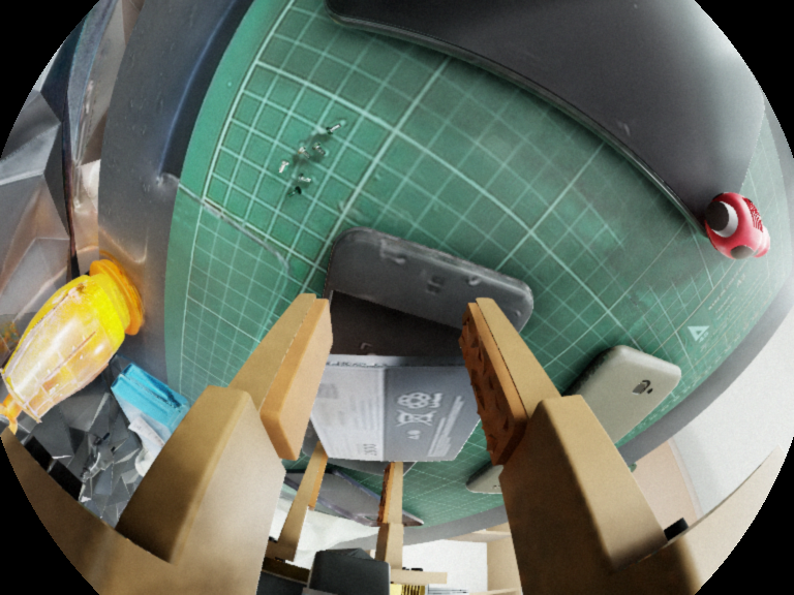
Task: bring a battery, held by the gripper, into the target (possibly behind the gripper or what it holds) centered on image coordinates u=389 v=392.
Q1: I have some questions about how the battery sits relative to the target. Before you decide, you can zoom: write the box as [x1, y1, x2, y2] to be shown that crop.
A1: [140, 140, 510, 510]
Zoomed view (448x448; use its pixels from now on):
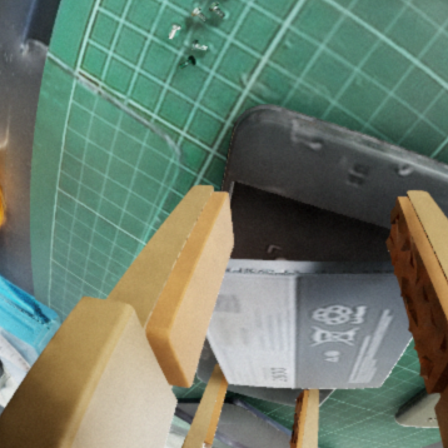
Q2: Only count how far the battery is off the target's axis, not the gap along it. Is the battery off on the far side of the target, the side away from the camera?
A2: No
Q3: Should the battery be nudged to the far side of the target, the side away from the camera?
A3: Yes
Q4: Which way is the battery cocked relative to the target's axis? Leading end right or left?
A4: left
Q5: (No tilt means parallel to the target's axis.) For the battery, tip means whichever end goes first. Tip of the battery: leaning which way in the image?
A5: Left
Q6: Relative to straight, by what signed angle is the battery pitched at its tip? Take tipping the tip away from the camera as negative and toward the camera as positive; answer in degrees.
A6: +7°
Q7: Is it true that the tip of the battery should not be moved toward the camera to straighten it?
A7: Yes
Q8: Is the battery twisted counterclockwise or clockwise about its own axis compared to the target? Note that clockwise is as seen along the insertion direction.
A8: counterclockwise
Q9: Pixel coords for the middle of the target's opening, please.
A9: [302, 305]
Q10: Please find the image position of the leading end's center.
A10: [308, 338]
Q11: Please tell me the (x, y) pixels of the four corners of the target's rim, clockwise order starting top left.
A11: [231, 179], [446, 245], [345, 374], [204, 337]
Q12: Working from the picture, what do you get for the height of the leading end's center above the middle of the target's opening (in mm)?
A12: 16 mm
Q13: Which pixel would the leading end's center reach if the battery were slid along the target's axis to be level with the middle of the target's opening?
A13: [313, 298]
